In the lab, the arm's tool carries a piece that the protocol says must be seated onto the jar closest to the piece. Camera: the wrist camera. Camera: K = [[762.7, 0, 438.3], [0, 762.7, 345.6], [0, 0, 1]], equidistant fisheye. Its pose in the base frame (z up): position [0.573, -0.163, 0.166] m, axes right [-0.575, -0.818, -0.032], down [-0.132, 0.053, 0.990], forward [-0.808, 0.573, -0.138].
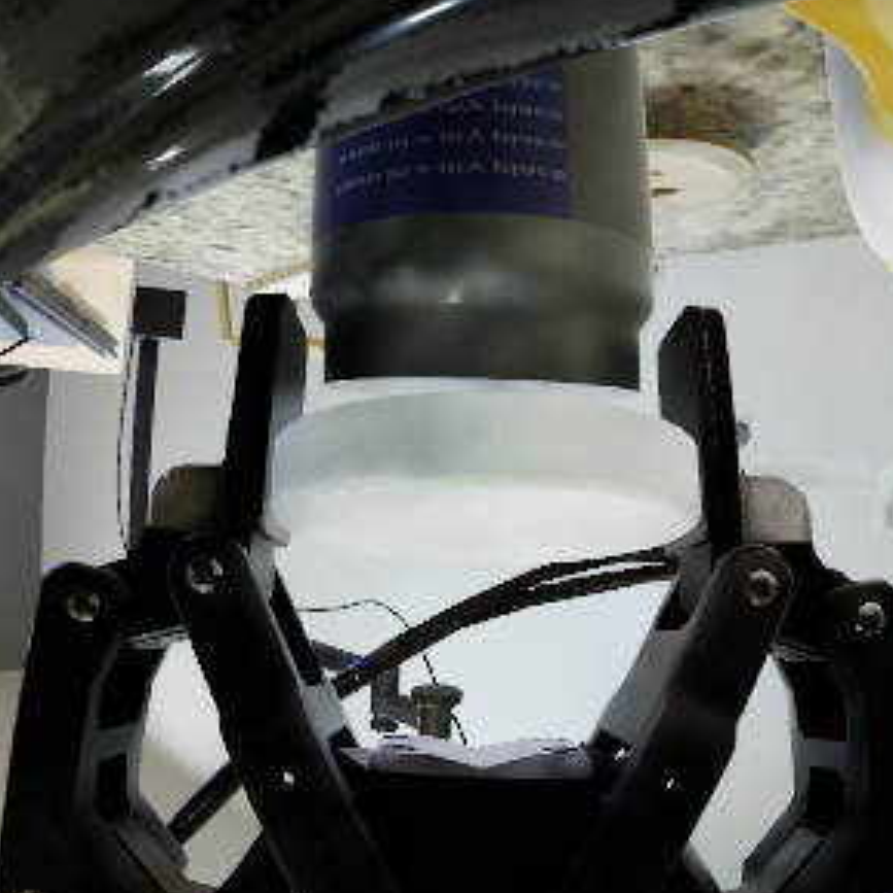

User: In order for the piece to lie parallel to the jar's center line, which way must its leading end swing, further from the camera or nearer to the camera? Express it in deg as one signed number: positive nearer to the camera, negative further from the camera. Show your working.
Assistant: If it were straight, the piece would be seen about 91° from end-on
It's seen about 75° from end-on
Its tail end leans 91 - 75 = 16° nearer to the camera, so its leading end points further from the camera
Final answer: 16
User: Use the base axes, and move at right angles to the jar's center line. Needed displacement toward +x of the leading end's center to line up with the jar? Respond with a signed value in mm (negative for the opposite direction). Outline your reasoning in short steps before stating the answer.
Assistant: Move to the right ≈ -0.9 mm, along [-0.53, -0.85, 0.00]
Move further from the camera ≈ 19.6 mm, along [-0.85, 0.53, 0.00]
x: -0.9 × -0.53 + 19.6 × -0.85 = -16.2 mm
Final answer: -16.2
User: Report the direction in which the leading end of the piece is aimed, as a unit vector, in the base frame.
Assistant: [-0.23, 0.15, -0.96]
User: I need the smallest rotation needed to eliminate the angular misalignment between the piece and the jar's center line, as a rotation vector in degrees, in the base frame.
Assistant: [-9, -14, 0]
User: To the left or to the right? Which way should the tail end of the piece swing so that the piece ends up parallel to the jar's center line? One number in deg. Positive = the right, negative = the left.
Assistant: 0
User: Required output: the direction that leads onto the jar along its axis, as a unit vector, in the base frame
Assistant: [0.00, 0.00, -1.00]
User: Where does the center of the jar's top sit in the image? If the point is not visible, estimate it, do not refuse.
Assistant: (482, 394)
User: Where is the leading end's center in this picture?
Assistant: (485, 464)
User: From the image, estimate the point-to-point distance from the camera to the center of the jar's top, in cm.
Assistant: 13.9 cm
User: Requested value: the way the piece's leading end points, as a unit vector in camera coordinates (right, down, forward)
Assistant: [0.04, -0.91, 0.41]
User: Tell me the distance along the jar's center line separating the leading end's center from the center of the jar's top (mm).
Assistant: 12.4 mm
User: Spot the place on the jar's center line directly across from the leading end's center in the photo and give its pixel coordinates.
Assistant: (480, 462)
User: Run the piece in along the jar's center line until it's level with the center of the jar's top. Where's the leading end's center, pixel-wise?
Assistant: (487, 385)
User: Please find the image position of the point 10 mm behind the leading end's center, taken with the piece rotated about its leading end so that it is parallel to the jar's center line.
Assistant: (483, 528)
